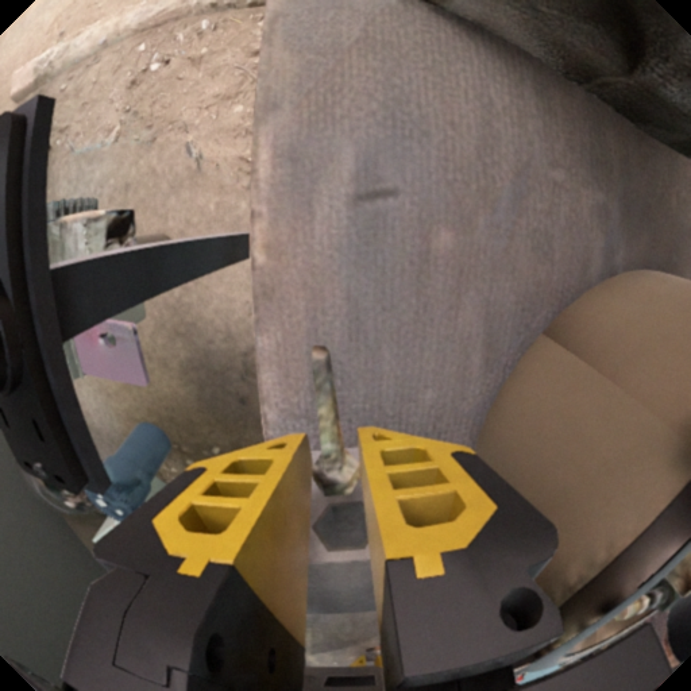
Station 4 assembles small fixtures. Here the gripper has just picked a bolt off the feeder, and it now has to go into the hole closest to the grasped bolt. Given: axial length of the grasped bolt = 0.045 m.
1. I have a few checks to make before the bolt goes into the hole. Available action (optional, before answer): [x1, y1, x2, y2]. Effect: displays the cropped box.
[170, 270, 460, 560]
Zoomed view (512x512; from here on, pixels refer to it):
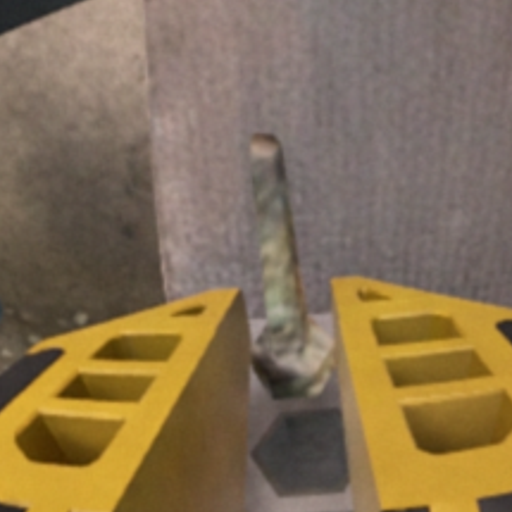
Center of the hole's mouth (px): (309, 450)
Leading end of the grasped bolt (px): (294, 368)
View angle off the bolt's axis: 39°
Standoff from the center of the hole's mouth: 15.8 mm
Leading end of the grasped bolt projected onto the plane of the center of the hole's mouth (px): (304, 422)
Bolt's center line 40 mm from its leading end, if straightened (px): (261, 165)
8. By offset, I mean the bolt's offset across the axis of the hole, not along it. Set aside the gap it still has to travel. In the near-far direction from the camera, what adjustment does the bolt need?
Move it nearer the camera.
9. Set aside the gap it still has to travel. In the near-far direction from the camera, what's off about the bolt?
It's too far from the camera.
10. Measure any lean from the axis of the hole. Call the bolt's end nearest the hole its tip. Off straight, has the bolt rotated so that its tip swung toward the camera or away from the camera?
Away from the camera
